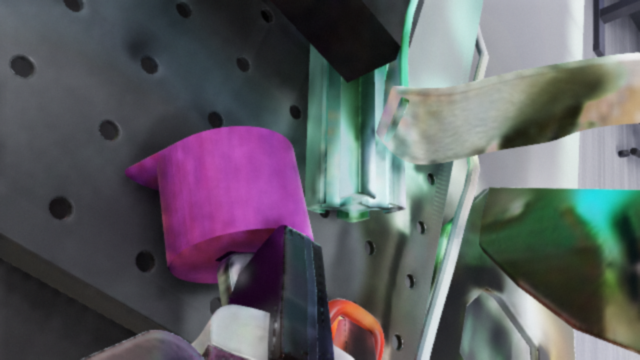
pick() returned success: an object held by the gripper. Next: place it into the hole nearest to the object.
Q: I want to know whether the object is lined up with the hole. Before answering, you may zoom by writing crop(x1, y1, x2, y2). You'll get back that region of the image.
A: crop(170, 190, 280, 300)
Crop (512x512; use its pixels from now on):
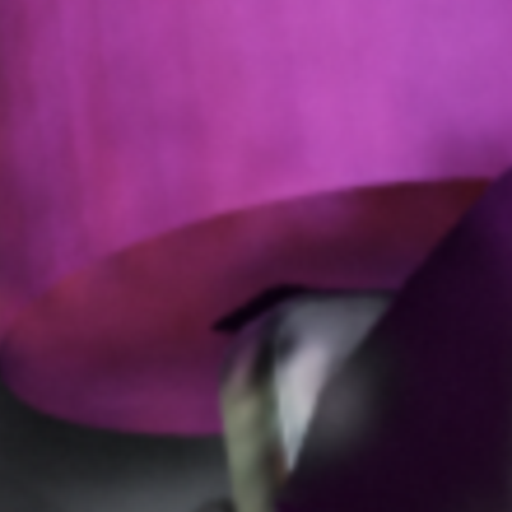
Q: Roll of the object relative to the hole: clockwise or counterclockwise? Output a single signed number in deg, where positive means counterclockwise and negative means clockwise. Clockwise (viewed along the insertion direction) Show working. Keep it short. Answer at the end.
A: Across its leading end, its midline runs from (241, 303) to (414, 298)
Matched to the hole, that would run from (250, 298) to (404, 302)
So it's rolled about 10° counterclockwise
Answer: 10
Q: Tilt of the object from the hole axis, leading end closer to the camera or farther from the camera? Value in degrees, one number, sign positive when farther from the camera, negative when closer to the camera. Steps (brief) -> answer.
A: Leading end at (329, 300)
10 mm back along its center line: (361, 496)
If it were straight, that would be at (360, 491)
The difference has a component of 6.3 px farther from the camera
At about 5.81 px/mm, that's 6.3 / 5.81 = 1.1 mm
Its back end leans asin(1.1 / 10) = 6° that way, so its leading end points closer to the camera
Answer: -6
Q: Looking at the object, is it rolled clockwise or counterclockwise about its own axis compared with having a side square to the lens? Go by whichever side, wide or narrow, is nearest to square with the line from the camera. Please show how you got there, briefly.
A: Across its leading end, its midline runs from (241, 303) to (414, 298)
Square to the camera, that would run from (231, 317) to (427, 283)
So it's rolled about 31° clockwise
Answer: clockwise
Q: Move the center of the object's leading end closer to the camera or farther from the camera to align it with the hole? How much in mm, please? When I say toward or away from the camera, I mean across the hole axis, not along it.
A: farther, 6.0 mm
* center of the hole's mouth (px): (338, 317)
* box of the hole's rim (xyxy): [202, 283, 469, 349]
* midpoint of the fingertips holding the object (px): (496, 321)
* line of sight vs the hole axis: 70 deg
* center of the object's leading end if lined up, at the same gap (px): (342, 338)
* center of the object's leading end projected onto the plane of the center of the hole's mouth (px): (326, 278)
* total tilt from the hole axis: 6 deg
